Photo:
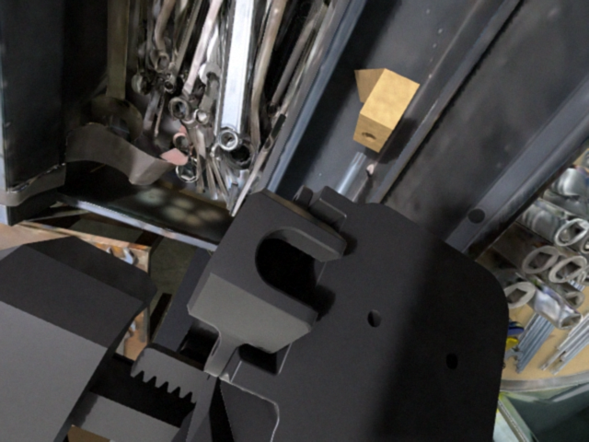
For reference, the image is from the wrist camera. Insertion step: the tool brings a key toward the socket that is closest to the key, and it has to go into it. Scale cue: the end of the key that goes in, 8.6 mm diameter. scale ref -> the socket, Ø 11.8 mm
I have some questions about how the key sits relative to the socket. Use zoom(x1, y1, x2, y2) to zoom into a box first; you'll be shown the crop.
zoom(300, 100, 400, 200)
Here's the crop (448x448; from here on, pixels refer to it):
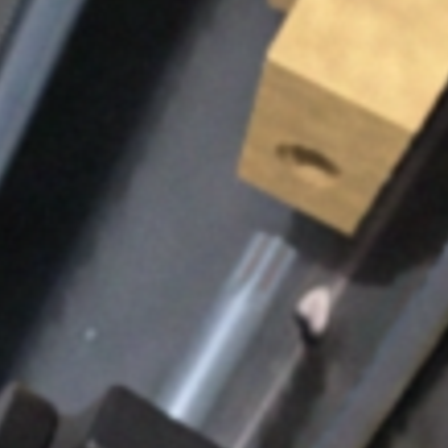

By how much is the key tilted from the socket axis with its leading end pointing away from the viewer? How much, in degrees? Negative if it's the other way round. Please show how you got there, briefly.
If it were straight, the key would be seen about 72° from end-on
It's seen about 68° from end-on
Its tail end leans 72 - 68 = 4° toward the viewer, so its leading end points away from the viewer
Answer: 4
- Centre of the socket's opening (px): (310,166)
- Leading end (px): (276,244)
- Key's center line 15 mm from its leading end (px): (227,329)
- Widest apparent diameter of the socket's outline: 77 px
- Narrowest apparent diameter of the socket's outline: 30 px
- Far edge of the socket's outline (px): (302,178)
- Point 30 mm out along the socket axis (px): (211,336)
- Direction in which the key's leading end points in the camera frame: [0.51, -0.86, 0.04]
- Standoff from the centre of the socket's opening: 13.8 mm
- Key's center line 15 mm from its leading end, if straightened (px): (226,331)
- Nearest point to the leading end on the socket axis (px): (264,245)
